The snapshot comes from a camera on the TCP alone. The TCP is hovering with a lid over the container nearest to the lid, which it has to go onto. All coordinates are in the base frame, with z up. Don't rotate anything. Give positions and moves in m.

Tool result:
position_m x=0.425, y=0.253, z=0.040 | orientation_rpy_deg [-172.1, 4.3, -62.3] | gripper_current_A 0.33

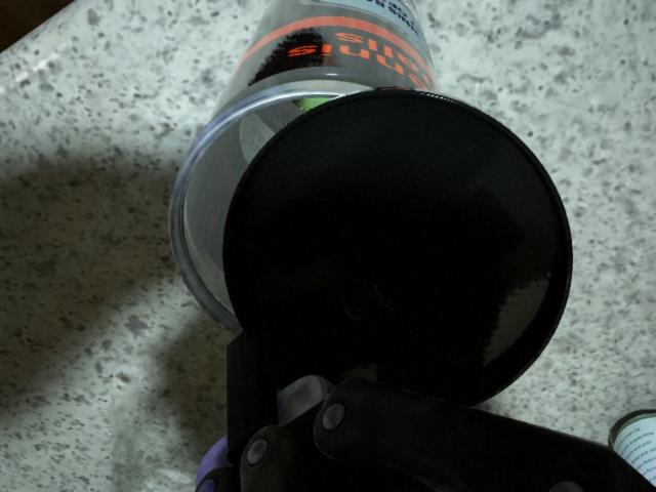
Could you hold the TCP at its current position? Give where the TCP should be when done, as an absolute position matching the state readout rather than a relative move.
x=0.425, y=0.253, z=0.040
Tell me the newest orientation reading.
[-172.1, 4.3, -62.3]
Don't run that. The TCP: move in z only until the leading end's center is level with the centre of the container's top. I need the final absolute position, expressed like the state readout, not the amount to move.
x=0.425, y=0.253, z=0.031
